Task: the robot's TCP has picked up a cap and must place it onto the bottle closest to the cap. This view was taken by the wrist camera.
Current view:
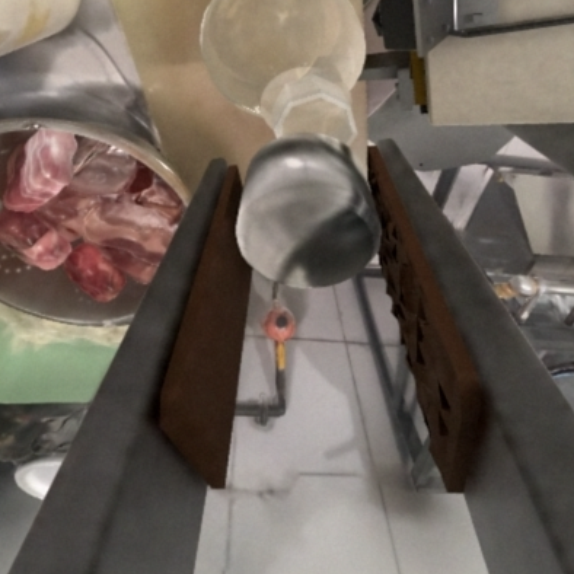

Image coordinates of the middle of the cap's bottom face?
[304, 182]
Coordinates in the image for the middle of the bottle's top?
[316, 132]
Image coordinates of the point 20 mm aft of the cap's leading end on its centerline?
[308, 247]
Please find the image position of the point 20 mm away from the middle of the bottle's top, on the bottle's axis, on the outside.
[328, 170]
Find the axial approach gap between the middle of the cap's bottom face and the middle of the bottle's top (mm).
17.7 mm
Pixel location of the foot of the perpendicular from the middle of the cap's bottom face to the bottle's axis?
[327, 165]
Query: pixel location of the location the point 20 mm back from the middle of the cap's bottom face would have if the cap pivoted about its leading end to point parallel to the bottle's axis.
[316, 242]
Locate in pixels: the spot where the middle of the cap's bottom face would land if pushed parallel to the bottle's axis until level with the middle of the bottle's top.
[297, 147]
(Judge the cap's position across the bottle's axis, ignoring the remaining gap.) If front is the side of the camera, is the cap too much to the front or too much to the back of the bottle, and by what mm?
Too much to the back, 3.5 mm.
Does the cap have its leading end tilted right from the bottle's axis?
yes
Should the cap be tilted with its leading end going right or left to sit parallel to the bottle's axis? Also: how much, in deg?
left, 6°
